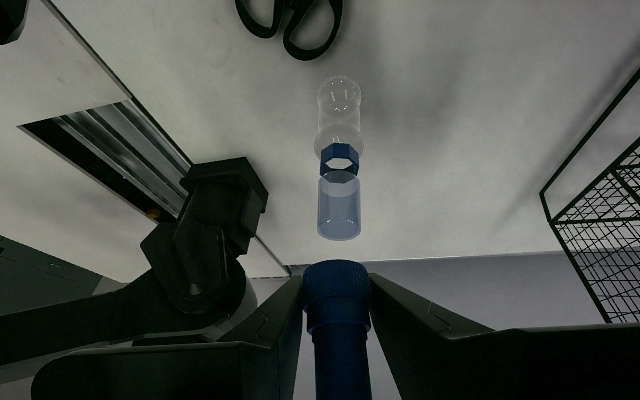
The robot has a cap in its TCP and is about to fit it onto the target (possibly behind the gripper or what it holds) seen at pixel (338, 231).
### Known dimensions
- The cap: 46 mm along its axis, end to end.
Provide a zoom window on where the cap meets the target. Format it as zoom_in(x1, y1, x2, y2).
zoom_in(230, 160, 470, 400)
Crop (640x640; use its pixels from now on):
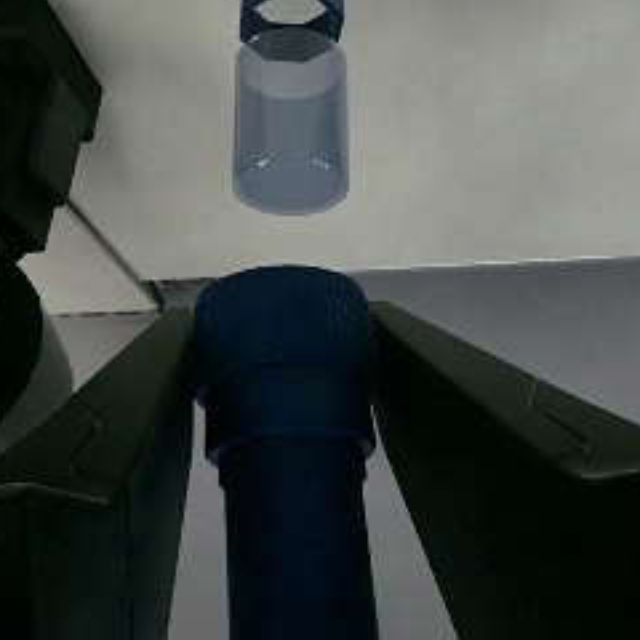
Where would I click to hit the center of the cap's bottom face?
(279,306)
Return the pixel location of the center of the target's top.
(290,190)
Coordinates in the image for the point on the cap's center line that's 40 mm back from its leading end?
(302,622)
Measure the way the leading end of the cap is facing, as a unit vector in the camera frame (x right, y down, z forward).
[-0.03, -0.74, 0.67]
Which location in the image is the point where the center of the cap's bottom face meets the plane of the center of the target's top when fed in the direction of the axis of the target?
(280,199)
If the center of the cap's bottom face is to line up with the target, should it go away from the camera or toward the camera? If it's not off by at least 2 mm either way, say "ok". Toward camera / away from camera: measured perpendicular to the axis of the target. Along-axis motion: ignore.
toward
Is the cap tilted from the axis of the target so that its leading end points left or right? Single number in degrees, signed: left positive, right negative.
+5
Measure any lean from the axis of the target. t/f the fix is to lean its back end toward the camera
false
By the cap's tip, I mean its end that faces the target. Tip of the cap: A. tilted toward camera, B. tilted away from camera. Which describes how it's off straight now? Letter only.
B
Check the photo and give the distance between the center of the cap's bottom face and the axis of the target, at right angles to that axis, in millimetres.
4 mm
